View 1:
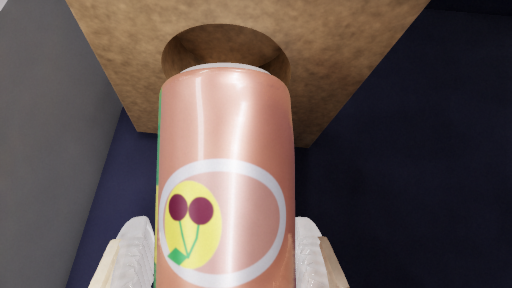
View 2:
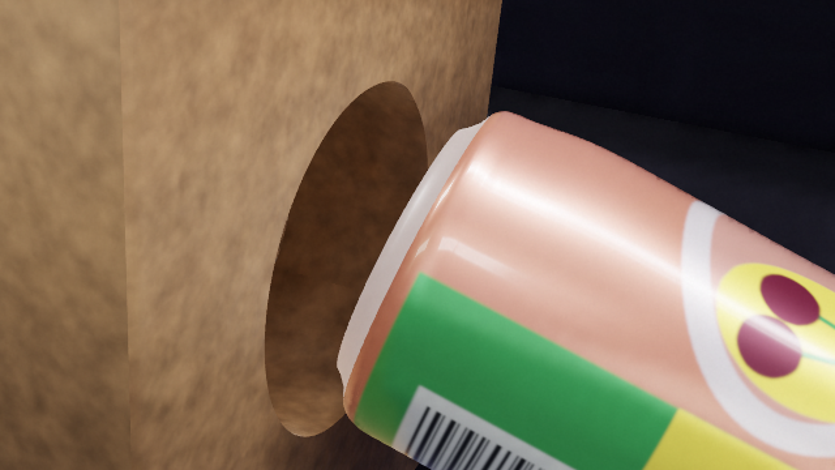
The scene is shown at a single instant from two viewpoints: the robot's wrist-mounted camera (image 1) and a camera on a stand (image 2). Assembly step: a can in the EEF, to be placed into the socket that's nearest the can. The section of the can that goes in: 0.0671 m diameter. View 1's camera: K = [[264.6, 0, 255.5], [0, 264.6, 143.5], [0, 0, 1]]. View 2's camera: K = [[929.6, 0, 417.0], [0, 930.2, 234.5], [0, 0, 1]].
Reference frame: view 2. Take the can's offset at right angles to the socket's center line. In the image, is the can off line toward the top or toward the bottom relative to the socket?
Toward the top

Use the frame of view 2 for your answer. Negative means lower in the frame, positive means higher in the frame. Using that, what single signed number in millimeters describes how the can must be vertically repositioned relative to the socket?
-4.3 mm

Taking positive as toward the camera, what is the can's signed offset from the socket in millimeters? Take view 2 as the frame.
+1.7 mm

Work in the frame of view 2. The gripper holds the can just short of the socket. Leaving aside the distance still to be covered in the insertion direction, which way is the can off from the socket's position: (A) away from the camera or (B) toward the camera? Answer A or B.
B

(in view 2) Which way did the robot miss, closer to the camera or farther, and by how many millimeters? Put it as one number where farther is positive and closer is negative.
-1.7 mm

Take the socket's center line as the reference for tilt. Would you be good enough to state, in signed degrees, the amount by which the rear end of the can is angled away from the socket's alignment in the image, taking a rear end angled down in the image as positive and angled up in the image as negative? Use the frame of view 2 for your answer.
+13°

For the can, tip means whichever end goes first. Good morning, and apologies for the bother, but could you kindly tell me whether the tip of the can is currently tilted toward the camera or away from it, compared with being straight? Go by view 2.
Toward

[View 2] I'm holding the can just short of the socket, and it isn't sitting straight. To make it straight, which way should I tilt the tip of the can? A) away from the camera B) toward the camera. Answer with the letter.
A

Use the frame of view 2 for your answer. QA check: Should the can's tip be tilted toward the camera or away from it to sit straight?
The tip should be tilted 13° away from the camera.
